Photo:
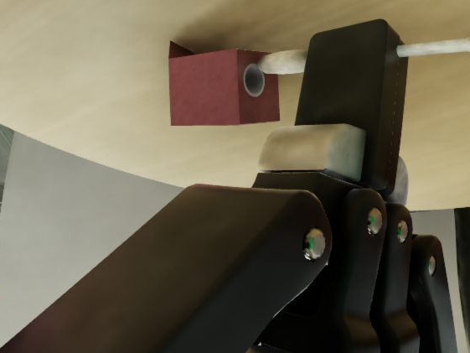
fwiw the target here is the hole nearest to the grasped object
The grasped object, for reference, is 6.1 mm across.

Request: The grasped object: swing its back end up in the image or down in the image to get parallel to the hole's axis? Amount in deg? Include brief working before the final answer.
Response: Leading end at (260, 64)
50 mm back along its center line: (424, 48)
If it were straight, that would be at (432, 45)
The difference has a component of 3.2 px down in the image
At about 4.47 px/mm, that's 3.2 / 4.47 = 0.7 mm
Its back end leans asin(0.7 / 50) = 1° that way, so its leading end points up in the image
So: up, 1 degree

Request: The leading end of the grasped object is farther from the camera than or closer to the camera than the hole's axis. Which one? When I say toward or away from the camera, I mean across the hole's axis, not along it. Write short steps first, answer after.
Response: Leading end at (260, 64), hole at (254, 80)
Gap along the axis ≈ 0.7 mm
Pushed straight in, it lands at (258, 65)
Its miss has a component of 5.5 px farther from the camera
Scale that way ≈ 2.24 px/mm
Offset = 5.5 / 2.24 = 2.5 mm
So: farther

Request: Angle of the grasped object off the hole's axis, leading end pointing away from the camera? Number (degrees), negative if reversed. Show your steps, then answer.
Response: Leading end at (260, 64)
50 mm back along its center line: (424, 48)
If it were straight, that would be at (432, 45)
The difference has a component of 6.7 px closer to the camera
At about 1.33 px/mm, that's 6.7 / 1.33 = 5.0 mm
Its back end leans asin(5.0 / 50) = 6° that way, so its leading end points farther from the camera
So: 6

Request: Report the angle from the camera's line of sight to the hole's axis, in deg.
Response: 51 degrees

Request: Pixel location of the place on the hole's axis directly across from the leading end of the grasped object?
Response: (256, 79)
